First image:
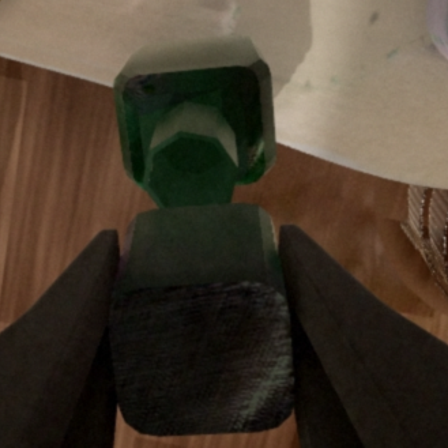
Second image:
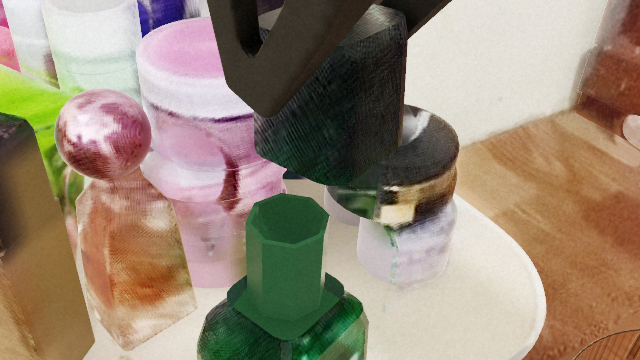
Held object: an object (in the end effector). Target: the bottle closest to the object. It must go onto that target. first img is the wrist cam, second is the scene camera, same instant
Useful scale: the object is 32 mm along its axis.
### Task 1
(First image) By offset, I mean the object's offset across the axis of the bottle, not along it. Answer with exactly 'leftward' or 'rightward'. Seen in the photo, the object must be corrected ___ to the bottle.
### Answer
leftward
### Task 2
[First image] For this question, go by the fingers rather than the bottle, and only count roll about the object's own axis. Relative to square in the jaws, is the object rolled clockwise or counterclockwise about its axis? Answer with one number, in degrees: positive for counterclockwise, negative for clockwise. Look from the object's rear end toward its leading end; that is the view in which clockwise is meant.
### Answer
+3
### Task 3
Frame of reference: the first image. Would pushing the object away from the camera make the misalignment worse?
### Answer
Yes
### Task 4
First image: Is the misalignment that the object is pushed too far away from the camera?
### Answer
Yes
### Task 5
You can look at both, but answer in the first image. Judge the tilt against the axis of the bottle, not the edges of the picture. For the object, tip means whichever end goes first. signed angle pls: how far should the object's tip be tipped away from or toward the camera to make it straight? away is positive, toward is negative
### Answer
-4°
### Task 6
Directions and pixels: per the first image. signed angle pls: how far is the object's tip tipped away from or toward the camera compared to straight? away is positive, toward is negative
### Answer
+4°
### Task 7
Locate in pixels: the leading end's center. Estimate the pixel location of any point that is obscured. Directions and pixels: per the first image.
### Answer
(203, 272)
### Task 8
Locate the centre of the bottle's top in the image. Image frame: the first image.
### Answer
(189, 177)
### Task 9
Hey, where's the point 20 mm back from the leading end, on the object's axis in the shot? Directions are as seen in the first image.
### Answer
(202, 322)
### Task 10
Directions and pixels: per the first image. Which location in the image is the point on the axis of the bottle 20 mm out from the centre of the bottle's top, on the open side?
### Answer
(186, 210)
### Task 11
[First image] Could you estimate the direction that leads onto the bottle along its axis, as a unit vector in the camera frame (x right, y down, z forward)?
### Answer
[0.07, -0.27, 0.96]
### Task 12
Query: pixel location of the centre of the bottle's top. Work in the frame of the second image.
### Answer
(288, 219)
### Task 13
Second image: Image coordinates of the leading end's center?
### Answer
(328, 144)
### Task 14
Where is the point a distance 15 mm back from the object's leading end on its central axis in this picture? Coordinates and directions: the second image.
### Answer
(329, 88)
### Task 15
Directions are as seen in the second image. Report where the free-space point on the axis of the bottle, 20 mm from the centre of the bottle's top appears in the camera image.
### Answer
(289, 160)
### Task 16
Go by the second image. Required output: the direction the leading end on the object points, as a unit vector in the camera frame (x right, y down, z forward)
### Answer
[0.00, 0.83, 0.56]
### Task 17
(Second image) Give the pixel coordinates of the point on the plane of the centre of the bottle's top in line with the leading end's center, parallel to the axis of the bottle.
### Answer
(322, 230)
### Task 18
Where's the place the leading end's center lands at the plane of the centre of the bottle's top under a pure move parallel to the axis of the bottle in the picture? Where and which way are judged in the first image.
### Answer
(205, 214)
